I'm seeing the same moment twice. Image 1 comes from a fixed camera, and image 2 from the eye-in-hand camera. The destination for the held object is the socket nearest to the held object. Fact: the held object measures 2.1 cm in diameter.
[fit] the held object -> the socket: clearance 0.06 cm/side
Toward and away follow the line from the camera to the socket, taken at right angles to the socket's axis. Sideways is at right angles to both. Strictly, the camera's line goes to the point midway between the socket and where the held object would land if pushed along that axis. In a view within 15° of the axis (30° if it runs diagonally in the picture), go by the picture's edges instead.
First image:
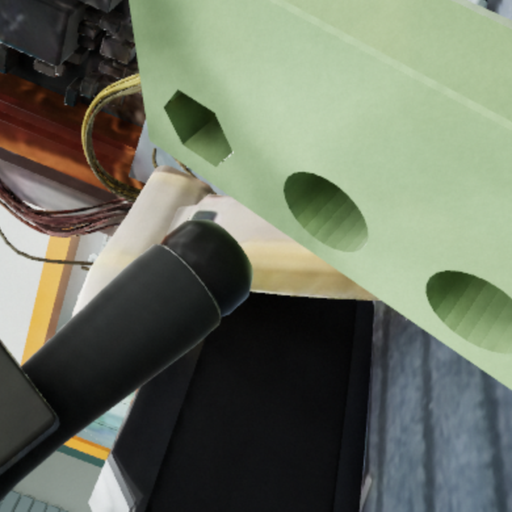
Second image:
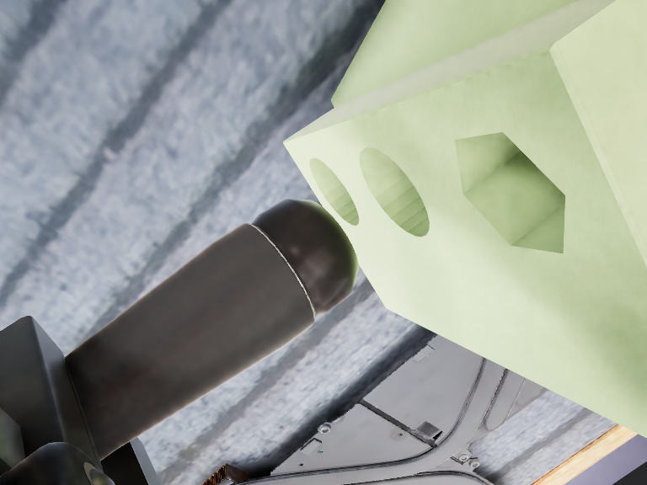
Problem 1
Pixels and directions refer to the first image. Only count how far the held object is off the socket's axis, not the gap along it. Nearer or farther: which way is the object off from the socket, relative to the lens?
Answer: Farther
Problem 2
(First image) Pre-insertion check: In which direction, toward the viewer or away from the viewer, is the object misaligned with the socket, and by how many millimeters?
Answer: Away from the viewer, 7 mm
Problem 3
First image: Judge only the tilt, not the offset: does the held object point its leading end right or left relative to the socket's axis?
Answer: right
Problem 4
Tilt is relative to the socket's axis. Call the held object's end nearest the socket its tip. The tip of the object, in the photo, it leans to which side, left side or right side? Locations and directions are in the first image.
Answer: right
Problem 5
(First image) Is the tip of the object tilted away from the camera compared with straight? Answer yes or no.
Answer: no
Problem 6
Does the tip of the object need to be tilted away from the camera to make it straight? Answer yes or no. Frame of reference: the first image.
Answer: yes
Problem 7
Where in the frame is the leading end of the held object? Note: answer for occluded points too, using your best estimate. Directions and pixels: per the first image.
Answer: (232, 245)
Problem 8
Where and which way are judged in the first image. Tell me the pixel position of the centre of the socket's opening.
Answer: (324, 213)
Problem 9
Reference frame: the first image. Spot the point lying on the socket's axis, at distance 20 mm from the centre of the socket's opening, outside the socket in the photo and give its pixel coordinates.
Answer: (267, 274)
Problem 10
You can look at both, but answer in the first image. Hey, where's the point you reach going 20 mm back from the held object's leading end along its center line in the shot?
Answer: (160, 306)
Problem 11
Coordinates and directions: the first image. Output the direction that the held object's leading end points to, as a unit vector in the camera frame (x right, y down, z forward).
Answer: [0.71, -0.58, 0.41]
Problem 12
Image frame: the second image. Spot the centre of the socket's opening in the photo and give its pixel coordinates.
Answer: (392, 193)
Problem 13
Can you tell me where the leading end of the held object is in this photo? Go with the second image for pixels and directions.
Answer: (336, 233)
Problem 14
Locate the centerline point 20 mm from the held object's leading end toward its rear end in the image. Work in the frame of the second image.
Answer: (244, 297)
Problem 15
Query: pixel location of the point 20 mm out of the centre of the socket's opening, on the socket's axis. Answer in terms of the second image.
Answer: (316, 247)
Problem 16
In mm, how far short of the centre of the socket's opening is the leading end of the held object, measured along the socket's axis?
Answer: 18 mm
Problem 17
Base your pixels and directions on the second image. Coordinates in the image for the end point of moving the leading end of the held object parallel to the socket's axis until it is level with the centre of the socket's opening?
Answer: (410, 179)
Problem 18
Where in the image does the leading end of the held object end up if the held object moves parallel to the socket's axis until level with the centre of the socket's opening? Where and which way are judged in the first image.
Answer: (283, 194)
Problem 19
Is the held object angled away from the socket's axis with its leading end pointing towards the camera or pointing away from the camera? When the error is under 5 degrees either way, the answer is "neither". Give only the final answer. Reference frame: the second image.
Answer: away
